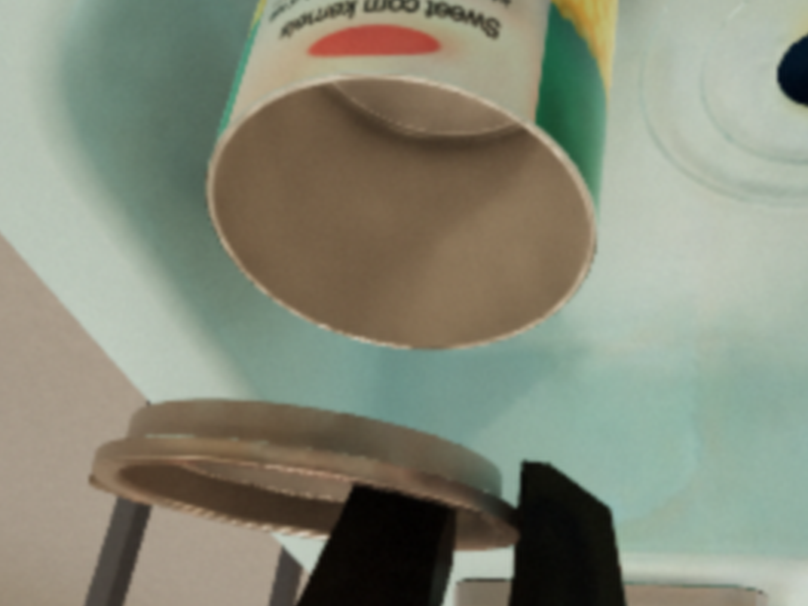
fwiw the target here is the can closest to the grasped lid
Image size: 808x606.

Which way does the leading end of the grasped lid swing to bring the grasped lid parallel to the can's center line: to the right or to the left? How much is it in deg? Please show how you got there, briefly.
Leading end at (318, 454)
10 mm back along its center line: (307, 520)
If it were straight, that would be at (305, 514)
The difference has a component of 3.4 px to the right
At about 6.93 px/mm, that's 3.4 / 6.93 = 0.5 mm
Its back end leans asin(0.5 / 10) = 3° that way, so its leading end points to the left
So: 3° right

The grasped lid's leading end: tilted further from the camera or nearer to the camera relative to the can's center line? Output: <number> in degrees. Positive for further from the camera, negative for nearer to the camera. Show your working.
If it were straight, the grasped lid would be seen about 62° from end-on
It's seen about 78° from end-on
Its back end leans 78 - 62 = 16° further from the camera, so its leading end points nearer to the camera
So: -16

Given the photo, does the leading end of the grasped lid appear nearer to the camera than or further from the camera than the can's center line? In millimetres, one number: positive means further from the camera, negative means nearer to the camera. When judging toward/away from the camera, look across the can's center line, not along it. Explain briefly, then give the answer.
Leading end at (318, 454), can at (398, 235)
Gap along the axis ≈ 34.6 mm
Pushed straight in, it lands at (358, 269)
Its miss has a component of 41.6 px further from the camera
Scale that way ≈ 4.15 px/mm
Offset = 41.6 / 4.15 = 10.0 mm
So: +10.0

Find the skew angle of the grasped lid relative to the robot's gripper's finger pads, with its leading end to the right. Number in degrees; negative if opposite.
0

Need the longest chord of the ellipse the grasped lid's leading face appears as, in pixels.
376

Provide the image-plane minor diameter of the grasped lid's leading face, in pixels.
78

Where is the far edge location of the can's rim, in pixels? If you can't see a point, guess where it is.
(373, 341)

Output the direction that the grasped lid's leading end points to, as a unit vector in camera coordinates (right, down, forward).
[0.14, -0.98, 0.16]

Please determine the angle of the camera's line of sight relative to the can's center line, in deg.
49

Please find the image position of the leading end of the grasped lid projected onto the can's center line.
(360, 428)
